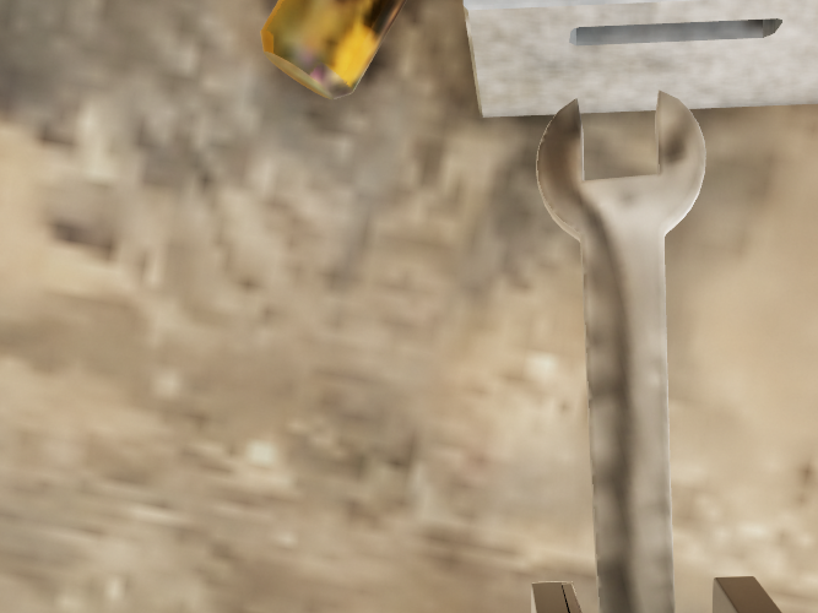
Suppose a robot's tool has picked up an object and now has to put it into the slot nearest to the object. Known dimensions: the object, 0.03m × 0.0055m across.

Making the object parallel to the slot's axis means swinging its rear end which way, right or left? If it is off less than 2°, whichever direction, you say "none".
none
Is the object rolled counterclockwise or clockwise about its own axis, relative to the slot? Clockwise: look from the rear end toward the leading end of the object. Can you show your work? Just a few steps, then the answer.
Across its leading end, its midline runs from x=564, y=103 to x=672, y=92
Matched to the slot, that would run from x=563, y=100 to x=672, y=95
So it's rolled about 7° counterclockwise
Answer: counterclockwise
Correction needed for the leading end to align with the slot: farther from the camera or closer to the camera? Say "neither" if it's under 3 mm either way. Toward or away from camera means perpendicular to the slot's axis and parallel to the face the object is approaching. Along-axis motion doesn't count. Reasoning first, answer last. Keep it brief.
Leading end at x=617, y=98, slot at x=673, y=32
Gap along the axis ≈ 4.9 mm
Pushed straight in, it lands at x=617, y=70
Its miss has a component of 33.3 px farther from the camera
Scale that way ≈ 1.85 px/mm
Offset = 33.3 / 1.85 = 18.0 mm
Answer: closer
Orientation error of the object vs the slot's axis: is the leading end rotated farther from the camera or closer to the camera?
farther
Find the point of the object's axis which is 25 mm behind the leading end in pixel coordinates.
x=624, y=231
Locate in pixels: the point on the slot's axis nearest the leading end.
x=674, y=63
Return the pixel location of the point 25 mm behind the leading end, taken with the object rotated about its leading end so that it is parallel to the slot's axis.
x=621, y=237
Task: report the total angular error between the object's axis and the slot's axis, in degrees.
11
